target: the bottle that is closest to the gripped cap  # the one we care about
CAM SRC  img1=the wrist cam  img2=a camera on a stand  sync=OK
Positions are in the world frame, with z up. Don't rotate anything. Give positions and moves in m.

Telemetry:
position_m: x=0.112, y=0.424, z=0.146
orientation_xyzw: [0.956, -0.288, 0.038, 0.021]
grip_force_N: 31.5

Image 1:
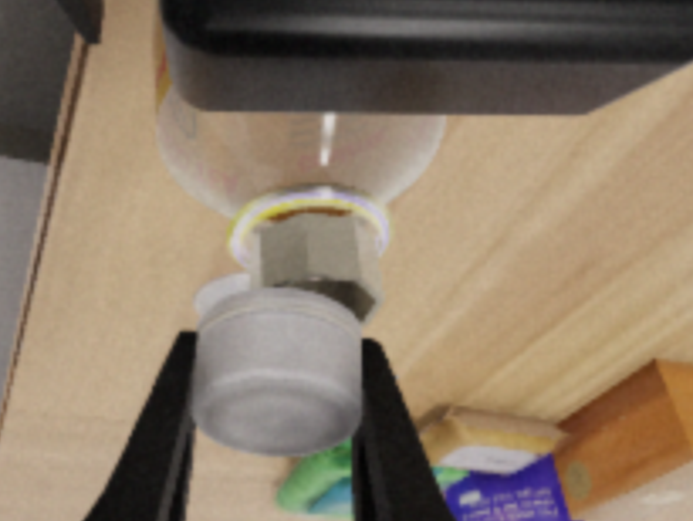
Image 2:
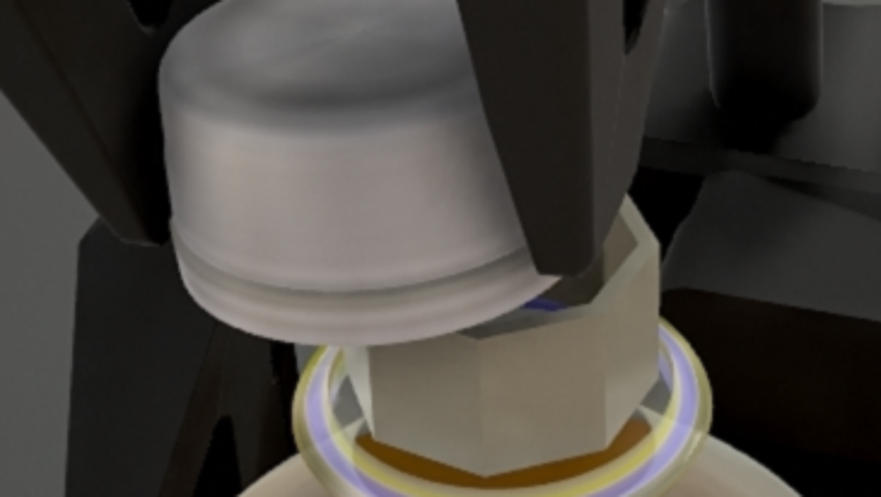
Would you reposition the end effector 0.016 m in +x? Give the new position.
x=0.128, y=0.424, z=0.146
